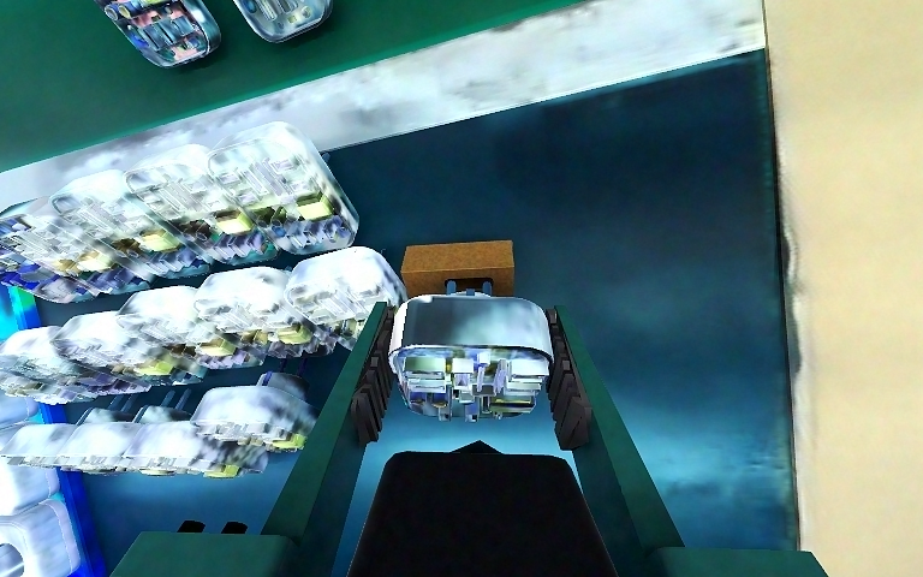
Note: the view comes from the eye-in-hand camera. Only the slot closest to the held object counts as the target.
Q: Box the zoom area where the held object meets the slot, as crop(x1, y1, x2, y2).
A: crop(370, 220, 590, 440)
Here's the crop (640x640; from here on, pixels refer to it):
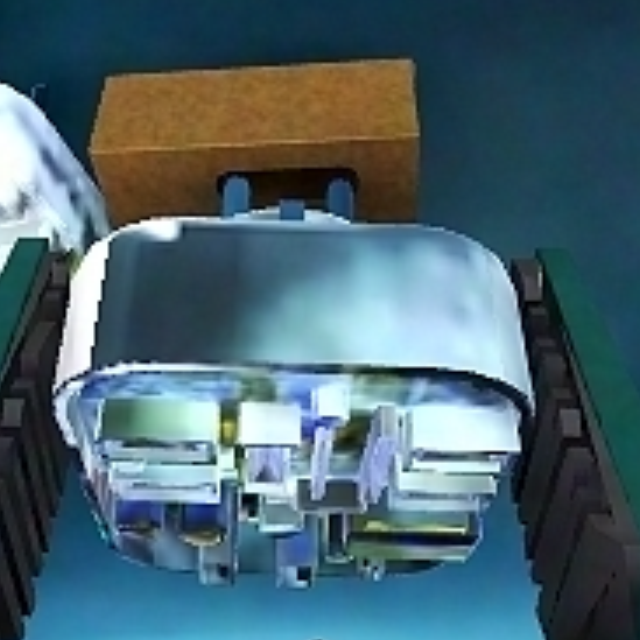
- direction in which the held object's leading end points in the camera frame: [0.02, -0.79, 0.61]
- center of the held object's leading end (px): (288, 181)
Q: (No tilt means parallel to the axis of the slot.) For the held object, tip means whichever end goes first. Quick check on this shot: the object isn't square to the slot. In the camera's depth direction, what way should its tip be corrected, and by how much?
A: Away from the camera, 7°
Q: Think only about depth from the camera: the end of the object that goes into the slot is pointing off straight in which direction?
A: Toward the camera
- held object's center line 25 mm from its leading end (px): (287, 296)
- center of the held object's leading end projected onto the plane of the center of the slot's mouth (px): (288, 176)
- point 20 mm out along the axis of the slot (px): (284, 266)
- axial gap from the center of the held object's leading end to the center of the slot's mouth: 1.1 mm
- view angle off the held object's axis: 51°
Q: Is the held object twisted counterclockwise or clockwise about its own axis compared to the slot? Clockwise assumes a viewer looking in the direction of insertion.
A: clockwise
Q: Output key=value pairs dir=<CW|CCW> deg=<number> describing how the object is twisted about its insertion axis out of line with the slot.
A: dir=CW deg=7
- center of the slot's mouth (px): (287, 185)
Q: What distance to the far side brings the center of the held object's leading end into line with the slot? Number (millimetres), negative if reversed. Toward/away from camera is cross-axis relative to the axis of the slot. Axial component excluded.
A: +2.2
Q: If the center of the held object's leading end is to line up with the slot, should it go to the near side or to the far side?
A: far side
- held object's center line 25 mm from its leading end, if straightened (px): (285, 286)
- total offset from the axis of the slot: 2.2 mm
